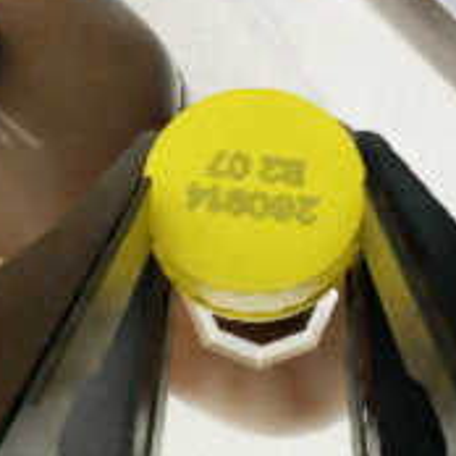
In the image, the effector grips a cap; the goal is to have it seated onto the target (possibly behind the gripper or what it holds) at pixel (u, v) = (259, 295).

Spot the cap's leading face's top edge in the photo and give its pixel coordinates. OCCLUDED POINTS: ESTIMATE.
(255, 127)
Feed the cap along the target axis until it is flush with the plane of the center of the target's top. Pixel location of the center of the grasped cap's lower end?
(257, 220)
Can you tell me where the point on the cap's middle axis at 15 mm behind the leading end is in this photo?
(254, 187)
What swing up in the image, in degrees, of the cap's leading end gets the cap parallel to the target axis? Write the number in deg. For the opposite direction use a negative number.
16.3
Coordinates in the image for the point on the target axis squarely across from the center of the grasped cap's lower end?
(257, 301)
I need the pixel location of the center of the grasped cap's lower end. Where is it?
(255, 220)
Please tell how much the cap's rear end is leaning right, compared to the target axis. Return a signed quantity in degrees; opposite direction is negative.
1.9
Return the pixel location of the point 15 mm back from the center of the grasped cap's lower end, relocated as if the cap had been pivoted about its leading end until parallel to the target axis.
(249, 219)
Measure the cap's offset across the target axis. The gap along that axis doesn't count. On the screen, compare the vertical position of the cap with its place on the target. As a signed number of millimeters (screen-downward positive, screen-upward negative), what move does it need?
+12.7 mm
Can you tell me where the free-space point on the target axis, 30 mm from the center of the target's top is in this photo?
(248, 321)
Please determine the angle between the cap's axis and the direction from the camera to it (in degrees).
16.9 degrees
